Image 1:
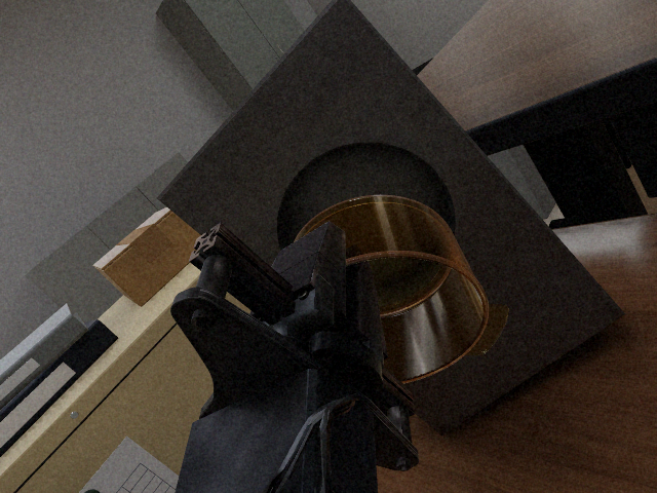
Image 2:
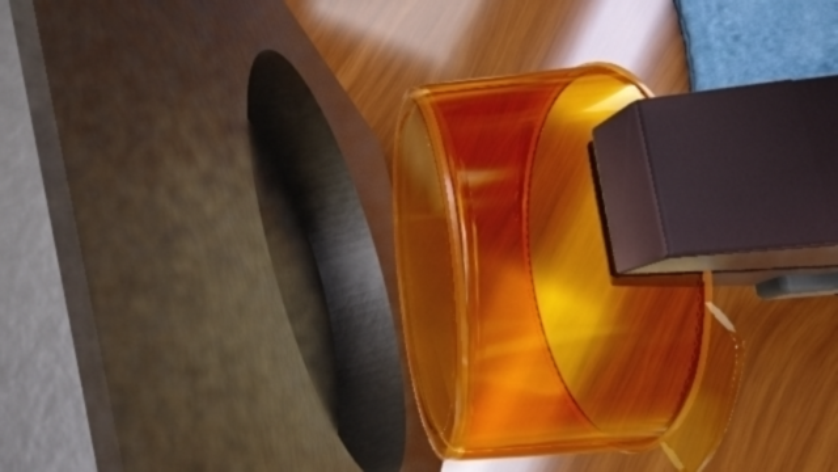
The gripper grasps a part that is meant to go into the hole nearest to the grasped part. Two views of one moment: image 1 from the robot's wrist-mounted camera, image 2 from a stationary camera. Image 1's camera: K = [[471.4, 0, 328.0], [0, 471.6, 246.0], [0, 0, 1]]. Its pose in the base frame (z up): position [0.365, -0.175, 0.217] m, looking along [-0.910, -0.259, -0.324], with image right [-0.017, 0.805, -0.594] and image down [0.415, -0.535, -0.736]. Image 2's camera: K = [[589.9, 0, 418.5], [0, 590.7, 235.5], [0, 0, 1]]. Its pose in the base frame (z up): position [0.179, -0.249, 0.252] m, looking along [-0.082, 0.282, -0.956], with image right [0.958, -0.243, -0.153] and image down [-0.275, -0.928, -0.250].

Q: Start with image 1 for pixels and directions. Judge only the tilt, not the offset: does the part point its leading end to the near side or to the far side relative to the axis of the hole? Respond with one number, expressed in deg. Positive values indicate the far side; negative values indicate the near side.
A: -18
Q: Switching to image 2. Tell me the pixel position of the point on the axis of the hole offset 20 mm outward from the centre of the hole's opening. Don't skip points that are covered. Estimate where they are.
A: (437, 234)
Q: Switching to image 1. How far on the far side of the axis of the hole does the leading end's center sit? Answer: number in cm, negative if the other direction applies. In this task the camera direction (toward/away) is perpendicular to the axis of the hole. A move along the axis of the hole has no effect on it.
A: 1.04
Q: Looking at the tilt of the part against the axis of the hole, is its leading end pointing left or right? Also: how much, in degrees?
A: Left, 1 deg
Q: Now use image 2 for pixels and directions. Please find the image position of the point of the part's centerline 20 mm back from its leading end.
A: (505, 263)
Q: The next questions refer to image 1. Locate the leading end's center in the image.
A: (371, 261)
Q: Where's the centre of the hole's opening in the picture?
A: (365, 231)
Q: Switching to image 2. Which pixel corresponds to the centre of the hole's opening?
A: (344, 261)
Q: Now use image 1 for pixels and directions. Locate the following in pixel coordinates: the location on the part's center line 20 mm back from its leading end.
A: (377, 293)
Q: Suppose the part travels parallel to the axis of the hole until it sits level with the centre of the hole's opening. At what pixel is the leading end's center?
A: (369, 250)
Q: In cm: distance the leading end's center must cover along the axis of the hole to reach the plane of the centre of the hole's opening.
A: 1.30 cm
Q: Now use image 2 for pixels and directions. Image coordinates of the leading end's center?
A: (416, 271)
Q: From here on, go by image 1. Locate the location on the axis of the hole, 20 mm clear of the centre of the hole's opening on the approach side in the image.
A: (368, 248)
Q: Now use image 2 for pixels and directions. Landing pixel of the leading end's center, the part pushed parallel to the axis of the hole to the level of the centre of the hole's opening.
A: (359, 287)
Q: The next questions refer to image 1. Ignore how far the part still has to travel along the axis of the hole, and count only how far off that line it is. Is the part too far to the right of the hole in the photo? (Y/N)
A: Y
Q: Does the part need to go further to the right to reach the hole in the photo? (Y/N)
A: N
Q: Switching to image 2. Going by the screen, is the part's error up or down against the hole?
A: The error is down on the screen.
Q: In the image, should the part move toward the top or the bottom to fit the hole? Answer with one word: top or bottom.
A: top
